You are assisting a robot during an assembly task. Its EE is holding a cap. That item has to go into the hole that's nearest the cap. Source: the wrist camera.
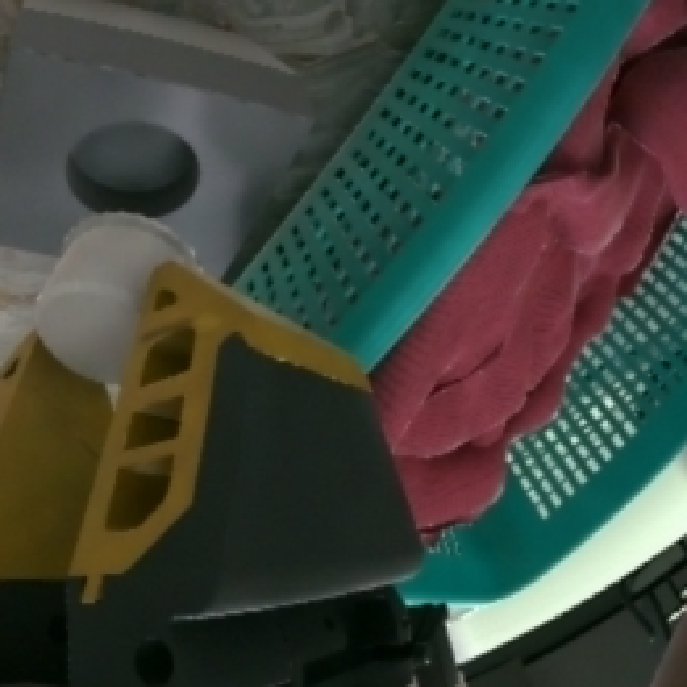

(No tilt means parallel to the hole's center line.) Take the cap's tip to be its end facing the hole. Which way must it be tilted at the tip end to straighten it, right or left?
left
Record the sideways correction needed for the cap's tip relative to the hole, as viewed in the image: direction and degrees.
Left, 15°
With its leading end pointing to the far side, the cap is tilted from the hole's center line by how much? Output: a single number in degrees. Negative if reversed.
9
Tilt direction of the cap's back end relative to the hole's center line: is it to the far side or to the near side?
near side
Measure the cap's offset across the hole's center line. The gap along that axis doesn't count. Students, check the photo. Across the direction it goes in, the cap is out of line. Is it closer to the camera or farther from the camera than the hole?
Closer
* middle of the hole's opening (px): (132, 174)
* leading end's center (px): (131, 272)
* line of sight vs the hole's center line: 43°
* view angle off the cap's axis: 45°
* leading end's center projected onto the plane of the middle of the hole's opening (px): (135, 155)
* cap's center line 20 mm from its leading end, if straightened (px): (129, 351)
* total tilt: 18°
